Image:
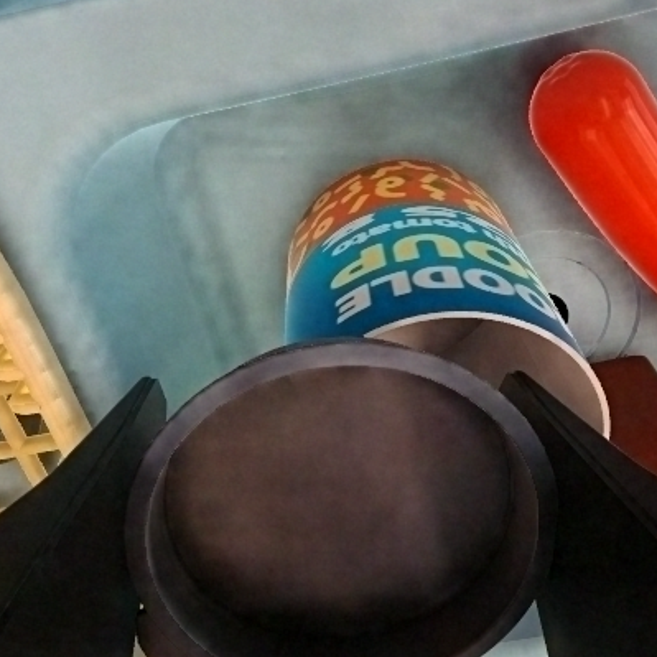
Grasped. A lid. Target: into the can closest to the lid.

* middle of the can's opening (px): x=444, y=454
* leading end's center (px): x=340, y=499
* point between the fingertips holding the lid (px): x=328, y=386
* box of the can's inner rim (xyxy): [285, 316, 603, 563]
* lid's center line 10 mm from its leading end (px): x=344, y=537
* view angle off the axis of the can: 42 deg
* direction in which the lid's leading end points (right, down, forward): [-0.05, -0.38, 0.92]
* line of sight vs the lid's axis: 35 deg
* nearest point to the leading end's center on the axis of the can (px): x=458, y=512
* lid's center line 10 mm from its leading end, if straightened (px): x=342, y=545
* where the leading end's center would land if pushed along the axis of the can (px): x=337, y=441
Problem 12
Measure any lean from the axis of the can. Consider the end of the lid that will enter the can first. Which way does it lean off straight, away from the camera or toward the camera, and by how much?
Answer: Away from the camera, 9°
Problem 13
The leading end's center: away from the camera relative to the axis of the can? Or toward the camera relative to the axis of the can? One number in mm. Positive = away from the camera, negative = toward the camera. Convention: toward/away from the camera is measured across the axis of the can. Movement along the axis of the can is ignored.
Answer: -7
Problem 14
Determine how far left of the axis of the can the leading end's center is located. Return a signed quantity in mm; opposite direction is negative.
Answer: 19
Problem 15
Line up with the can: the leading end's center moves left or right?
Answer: right
